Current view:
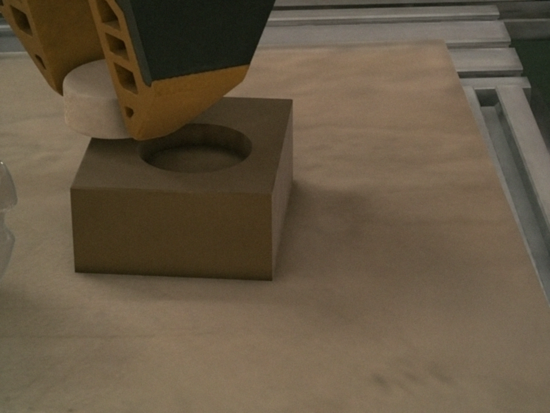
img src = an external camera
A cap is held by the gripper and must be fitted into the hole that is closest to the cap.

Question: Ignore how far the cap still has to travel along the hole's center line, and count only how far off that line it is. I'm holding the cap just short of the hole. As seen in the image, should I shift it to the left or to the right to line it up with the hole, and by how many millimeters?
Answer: To the right, 23.2 mm

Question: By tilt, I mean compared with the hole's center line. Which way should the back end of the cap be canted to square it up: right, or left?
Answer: It should be canted right.

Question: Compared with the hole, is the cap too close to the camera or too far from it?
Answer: Too far

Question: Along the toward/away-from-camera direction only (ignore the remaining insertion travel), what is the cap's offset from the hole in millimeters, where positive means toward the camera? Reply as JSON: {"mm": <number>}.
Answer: {"mm": -13.3}
